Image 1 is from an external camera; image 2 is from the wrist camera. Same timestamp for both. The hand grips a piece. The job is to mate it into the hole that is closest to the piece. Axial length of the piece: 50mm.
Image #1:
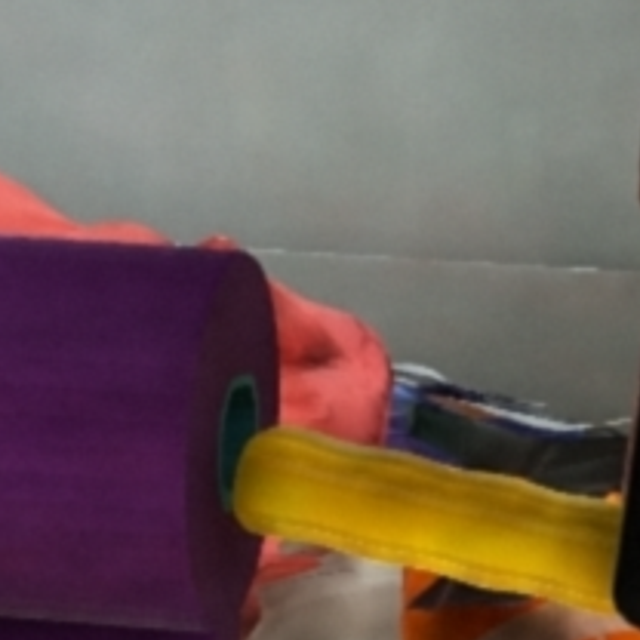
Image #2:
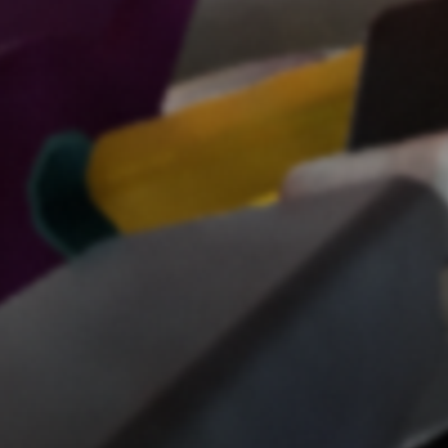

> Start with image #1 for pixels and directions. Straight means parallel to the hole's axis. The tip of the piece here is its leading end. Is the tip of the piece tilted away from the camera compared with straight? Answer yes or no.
yes

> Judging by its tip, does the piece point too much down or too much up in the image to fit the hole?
up

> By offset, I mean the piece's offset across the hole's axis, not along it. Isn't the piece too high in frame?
No

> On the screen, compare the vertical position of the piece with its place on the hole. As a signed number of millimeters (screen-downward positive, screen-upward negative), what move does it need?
-3.0 mm

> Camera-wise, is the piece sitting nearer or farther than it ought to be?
nearer
